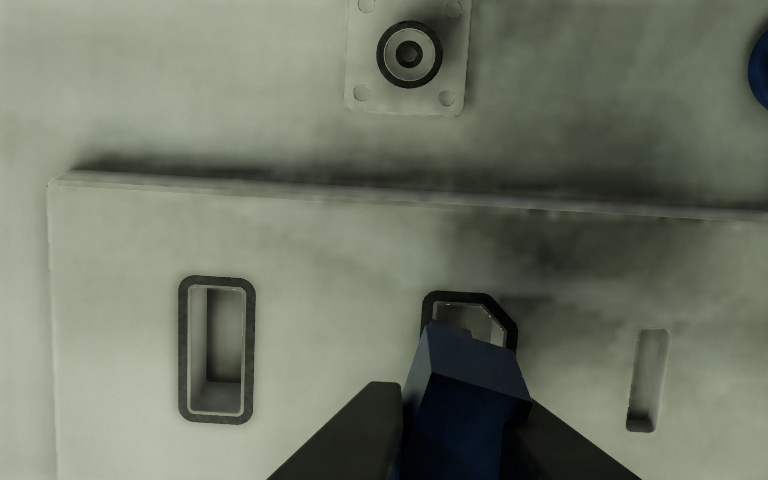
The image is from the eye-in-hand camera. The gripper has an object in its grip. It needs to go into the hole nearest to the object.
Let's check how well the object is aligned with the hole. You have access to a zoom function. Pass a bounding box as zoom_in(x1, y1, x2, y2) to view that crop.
zoom_in(330, 220, 590, 480)
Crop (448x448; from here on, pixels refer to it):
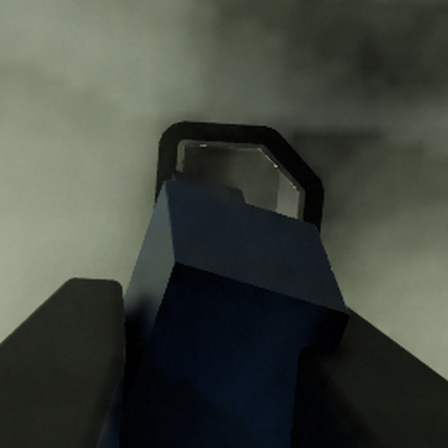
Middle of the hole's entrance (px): (233, 252)
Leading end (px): (188, 273)
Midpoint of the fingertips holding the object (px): (177, 351)
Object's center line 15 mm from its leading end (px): (200, 350)
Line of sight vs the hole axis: 23.2 degrees
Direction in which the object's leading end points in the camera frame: [0.00, -0.23, 0.97]
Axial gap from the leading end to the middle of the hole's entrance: 0.0024 m
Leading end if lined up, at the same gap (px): (235, 263)
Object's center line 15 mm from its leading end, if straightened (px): (200, 354)
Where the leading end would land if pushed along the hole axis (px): (187, 261)
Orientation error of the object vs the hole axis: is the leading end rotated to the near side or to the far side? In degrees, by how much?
0.9 degrees to the far side
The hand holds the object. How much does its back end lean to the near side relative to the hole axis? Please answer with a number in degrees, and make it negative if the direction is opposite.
+0.9
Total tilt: 1.0 degrees
